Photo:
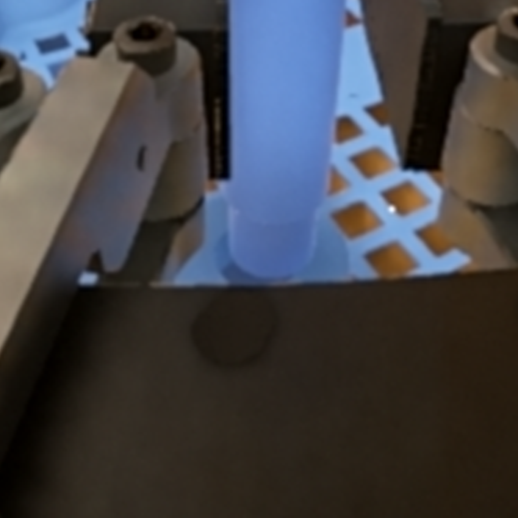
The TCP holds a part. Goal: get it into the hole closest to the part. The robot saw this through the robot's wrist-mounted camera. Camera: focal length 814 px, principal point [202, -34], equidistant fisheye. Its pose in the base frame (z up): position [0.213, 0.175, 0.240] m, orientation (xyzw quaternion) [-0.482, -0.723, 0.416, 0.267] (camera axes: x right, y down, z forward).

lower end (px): [271, 248]
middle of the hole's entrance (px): [257, 255]
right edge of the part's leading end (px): [313, 249]
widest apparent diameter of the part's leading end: 84 px
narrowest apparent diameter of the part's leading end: 64 px
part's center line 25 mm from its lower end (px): [275, 166]
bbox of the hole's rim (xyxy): [213, 222, 302, 290]
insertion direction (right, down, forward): [0.02, 0.86, 0.51]
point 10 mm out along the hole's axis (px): [259, 224]
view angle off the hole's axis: 39°

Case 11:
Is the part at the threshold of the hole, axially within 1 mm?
yes
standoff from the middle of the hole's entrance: 0.3 mm
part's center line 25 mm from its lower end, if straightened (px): [276, 166]
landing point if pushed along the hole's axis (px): [271, 248]

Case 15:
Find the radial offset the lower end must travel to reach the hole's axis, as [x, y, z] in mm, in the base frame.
[2.7, -2.1, 0.0]

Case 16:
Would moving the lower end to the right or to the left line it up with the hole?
left

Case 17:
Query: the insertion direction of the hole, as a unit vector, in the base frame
[0.00, 0.00, -1.00]

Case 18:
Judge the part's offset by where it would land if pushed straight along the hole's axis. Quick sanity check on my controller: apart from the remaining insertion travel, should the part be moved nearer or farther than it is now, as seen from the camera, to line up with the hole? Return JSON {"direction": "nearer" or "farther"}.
{"direction": "nearer"}

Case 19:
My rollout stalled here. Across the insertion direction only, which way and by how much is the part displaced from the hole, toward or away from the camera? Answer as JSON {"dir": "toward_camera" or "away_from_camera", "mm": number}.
{"dir": "away_from_camera", "mm": 1.9}

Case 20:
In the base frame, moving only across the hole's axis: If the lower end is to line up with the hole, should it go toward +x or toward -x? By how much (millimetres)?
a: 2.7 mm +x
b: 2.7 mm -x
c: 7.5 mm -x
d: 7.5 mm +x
a
